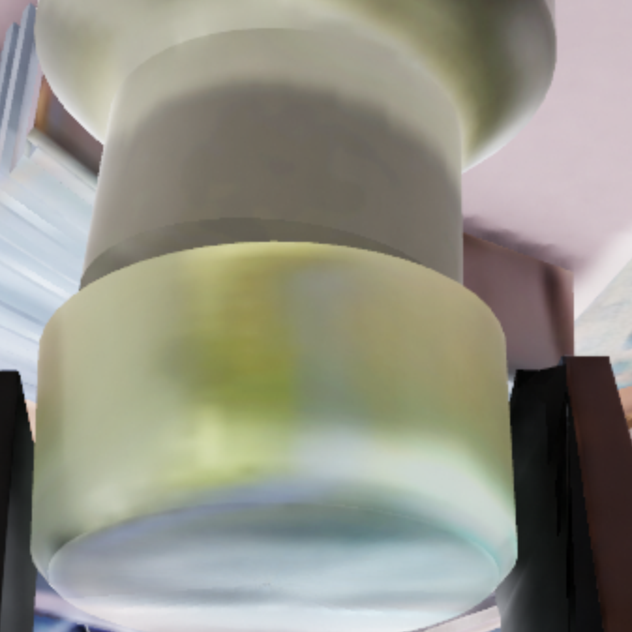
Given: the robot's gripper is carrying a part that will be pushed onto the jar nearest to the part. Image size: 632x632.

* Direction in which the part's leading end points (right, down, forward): [0.03, -0.90, 0.44]
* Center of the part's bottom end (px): (268, 366)
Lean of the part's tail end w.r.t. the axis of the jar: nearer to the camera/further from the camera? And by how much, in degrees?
1° nearer
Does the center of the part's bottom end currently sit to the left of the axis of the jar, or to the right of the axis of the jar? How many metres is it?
0.0006 m right
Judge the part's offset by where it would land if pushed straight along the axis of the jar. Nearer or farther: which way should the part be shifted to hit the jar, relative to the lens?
Nearer
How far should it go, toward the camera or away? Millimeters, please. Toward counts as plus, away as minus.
+2.6 mm
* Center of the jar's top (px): (266, 318)
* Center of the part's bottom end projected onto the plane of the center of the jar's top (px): (271, 330)
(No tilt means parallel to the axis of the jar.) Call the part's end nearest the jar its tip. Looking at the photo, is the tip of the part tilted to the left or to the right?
To the left.
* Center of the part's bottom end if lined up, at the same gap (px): (263, 354)
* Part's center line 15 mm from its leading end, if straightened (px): (256, 505)
